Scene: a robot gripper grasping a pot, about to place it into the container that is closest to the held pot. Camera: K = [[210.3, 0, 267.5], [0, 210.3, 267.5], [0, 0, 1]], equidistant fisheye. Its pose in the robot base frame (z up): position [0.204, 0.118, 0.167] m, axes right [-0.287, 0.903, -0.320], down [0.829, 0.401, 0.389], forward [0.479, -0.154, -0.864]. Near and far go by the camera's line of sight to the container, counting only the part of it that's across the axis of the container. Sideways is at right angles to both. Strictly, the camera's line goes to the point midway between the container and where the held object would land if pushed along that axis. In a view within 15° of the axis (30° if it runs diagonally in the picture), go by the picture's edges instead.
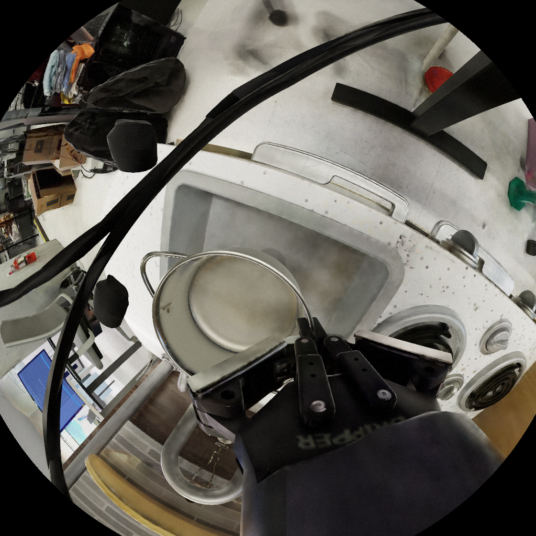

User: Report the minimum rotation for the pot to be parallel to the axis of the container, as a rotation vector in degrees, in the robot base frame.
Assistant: [9, 13, 0]
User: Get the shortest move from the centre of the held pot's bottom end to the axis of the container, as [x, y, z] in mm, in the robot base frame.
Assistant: [-13.1, 0.0, 0.0]
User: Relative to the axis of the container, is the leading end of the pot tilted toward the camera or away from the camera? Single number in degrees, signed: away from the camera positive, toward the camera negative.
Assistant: 16
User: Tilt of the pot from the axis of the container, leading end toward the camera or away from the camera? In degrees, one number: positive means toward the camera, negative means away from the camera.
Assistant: -16
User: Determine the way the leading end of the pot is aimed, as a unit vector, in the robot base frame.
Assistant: [0.23, -0.16, -0.96]
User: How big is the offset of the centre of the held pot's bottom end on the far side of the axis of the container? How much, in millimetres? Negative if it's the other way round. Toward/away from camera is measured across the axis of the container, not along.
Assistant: 12.5
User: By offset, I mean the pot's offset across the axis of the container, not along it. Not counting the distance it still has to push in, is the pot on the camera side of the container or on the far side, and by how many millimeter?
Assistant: On the far side, 12.5 mm.
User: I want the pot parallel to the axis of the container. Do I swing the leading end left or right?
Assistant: Right
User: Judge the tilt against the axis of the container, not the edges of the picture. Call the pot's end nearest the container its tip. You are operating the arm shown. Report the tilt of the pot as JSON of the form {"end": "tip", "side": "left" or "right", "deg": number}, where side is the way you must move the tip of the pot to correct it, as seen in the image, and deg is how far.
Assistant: {"end": "tip", "side": "right", "deg": 5}
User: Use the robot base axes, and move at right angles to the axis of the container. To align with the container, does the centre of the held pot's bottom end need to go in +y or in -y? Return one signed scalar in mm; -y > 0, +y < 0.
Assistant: 0.0
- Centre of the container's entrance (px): (251, 287)
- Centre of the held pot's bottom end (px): (242, 304)
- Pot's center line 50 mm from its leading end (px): (229, 329)
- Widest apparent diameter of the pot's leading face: 103 px
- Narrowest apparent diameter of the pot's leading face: 91 px
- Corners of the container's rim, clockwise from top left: (175, 181), (394, 268), (318, 373), (166, 296)
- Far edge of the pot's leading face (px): (217, 337)
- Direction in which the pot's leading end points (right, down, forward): [0.10, -0.24, 0.96]
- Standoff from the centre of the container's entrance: 13.8 mm
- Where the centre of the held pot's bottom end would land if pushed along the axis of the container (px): (248, 297)
